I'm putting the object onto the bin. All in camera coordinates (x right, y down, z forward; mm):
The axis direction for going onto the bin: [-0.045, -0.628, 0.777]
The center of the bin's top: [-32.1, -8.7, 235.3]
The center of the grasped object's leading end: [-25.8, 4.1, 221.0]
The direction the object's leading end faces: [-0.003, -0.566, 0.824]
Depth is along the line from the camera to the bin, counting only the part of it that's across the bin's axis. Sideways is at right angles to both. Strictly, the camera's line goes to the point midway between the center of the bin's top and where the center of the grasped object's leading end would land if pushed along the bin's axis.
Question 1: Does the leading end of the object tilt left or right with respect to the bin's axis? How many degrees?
Right, 3.0 degrees
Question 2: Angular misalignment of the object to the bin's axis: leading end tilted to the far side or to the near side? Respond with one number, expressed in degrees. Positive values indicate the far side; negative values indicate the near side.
4.1
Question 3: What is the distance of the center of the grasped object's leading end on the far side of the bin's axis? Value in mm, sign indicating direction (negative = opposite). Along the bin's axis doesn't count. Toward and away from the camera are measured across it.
0
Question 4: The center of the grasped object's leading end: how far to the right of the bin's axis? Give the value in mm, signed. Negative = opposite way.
6
